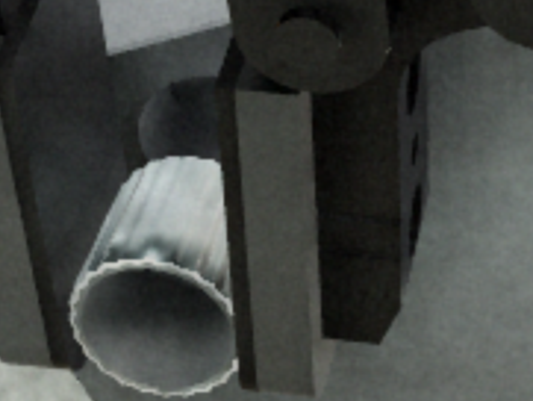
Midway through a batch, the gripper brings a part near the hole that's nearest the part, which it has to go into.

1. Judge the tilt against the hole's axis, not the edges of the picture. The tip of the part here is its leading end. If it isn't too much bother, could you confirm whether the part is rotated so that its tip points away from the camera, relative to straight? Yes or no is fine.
Yes
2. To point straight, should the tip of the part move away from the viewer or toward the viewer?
toward
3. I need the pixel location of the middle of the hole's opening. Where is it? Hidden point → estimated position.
(225, 145)
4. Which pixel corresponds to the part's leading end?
(198, 217)
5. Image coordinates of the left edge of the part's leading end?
(119, 188)
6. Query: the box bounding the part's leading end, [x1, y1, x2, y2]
[118, 150, 280, 282]
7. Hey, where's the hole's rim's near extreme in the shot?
(247, 83)
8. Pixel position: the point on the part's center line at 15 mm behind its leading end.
(158, 323)
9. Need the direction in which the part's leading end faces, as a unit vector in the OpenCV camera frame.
[0.22, -0.60, 0.77]
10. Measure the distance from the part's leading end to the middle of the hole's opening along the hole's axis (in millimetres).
9.8 mm
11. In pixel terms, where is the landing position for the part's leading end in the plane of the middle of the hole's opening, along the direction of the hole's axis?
(224, 146)
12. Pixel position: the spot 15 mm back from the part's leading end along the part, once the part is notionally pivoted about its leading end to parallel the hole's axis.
(156, 336)
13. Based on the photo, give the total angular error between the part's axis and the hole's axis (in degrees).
6 degrees
